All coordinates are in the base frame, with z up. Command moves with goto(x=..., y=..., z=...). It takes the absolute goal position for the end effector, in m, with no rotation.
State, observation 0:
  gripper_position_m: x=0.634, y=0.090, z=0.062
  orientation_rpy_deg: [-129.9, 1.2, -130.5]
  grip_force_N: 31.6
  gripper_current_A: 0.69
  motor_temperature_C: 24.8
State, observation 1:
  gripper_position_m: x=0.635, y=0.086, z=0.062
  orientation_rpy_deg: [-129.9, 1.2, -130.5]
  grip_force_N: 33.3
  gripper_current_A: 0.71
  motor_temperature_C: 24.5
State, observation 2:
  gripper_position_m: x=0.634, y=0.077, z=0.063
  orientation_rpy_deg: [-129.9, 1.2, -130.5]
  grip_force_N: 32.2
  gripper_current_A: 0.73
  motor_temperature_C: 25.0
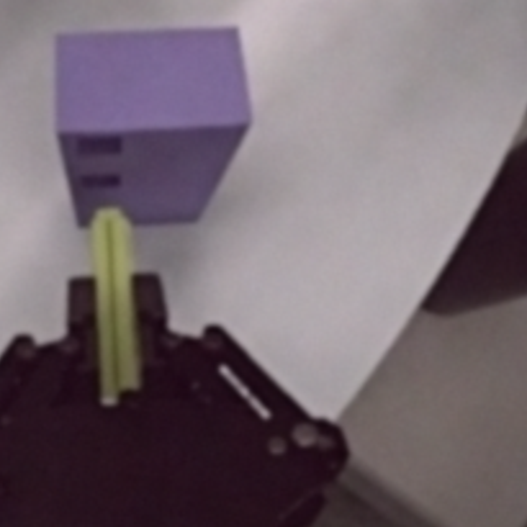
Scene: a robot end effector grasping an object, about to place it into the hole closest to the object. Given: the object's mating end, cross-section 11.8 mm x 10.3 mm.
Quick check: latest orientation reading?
[-129.9, 1.2, -130.5]
